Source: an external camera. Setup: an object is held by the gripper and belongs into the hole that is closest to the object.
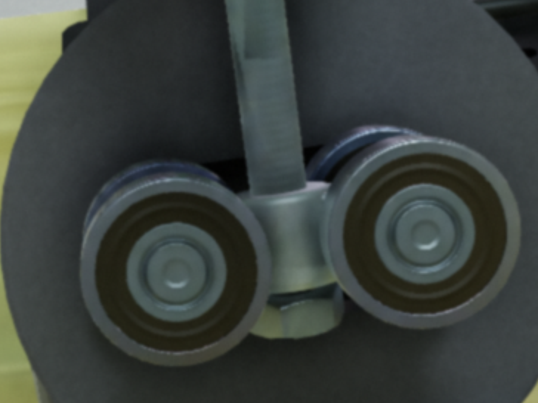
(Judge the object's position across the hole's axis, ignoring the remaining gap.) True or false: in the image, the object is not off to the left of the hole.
False
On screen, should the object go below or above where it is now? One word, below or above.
below
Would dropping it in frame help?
Yes
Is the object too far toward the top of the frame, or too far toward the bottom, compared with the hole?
Too far toward the top
